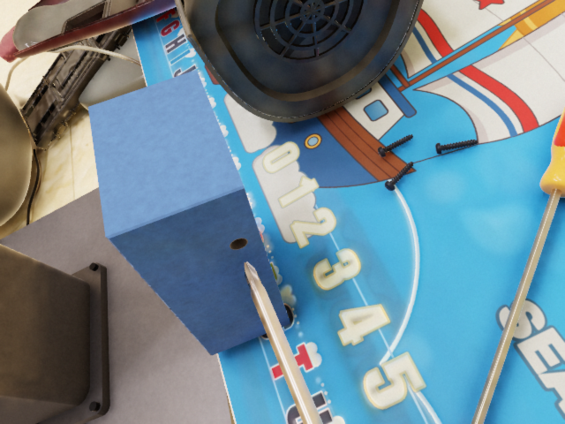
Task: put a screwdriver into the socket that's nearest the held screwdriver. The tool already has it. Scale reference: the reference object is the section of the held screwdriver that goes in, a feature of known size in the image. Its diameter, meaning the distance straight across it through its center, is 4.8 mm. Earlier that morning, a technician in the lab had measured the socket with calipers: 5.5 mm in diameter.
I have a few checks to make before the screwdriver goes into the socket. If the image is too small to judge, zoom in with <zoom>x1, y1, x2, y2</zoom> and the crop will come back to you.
<zoom>170, 210, 330, 370</zoom>
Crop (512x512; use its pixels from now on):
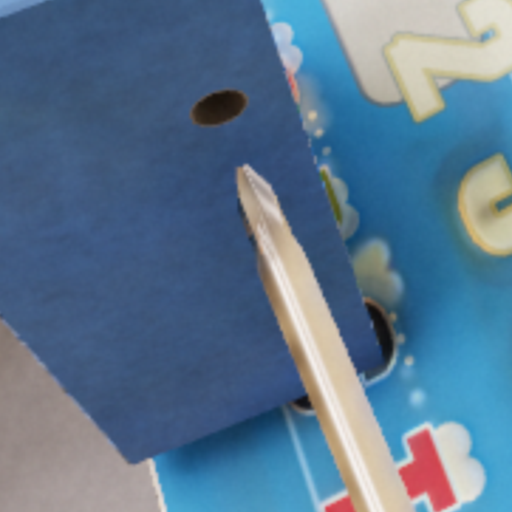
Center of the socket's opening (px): x=219, y=108
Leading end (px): x=241, y=168
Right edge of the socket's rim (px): x=245, y=98
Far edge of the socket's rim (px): x=224, y=122
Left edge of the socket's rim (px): x=192, y=117
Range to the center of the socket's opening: 13.9 cm
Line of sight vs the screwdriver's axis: 64°
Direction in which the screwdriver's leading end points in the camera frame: [-0.39, -0.78, 0.50]
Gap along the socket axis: 4.7 mm
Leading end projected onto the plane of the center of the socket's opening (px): x=228, y=130
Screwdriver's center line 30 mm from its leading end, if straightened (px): x=342, y=449

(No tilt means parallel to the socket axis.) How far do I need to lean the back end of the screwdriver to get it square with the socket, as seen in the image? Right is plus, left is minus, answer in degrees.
-3°

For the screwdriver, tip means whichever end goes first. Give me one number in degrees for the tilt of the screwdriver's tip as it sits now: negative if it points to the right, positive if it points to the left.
+3°

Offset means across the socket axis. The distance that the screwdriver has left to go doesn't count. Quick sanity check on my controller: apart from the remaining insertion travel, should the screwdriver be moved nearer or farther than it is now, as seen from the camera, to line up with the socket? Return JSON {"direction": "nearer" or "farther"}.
{"direction": "nearer"}

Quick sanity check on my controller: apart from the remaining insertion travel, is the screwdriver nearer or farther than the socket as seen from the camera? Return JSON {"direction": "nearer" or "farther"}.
{"direction": "farther"}

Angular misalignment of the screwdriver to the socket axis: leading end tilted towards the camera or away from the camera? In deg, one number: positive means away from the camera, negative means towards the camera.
-5

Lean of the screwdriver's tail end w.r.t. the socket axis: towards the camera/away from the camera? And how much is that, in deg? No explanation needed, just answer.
Away, 5°
